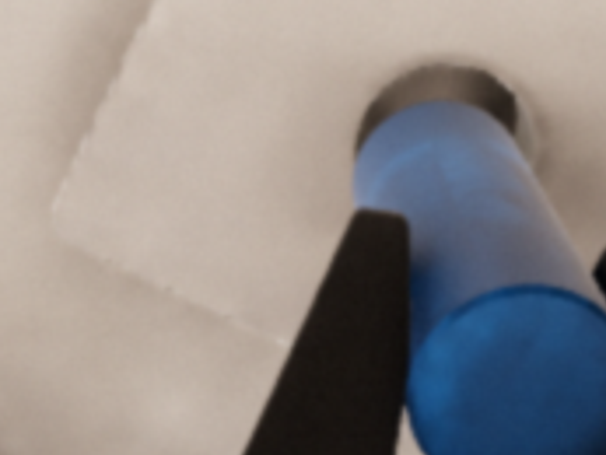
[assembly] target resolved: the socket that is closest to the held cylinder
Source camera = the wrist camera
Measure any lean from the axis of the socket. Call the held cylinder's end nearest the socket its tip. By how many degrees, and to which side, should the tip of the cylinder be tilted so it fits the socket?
2° to the right

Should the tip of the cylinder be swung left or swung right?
It should be swung right.

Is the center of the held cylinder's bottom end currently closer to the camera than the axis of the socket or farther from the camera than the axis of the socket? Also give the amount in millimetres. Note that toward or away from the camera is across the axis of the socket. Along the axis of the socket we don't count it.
0.2 mm farther

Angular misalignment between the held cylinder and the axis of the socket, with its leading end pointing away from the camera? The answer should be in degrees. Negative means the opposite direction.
-2

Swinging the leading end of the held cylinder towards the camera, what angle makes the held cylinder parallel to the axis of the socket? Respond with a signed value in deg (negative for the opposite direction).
-2

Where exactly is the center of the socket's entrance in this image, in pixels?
(446, 153)

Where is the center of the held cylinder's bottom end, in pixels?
(437, 181)

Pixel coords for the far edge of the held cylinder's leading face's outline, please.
(461, 258)

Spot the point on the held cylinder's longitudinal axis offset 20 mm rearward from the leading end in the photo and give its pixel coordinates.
(466, 254)

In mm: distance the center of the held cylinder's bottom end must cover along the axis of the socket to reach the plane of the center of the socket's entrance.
7.4 mm

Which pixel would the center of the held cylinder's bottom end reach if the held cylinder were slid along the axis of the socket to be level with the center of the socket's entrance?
(431, 160)

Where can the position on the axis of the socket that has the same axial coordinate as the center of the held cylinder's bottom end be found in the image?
(453, 174)
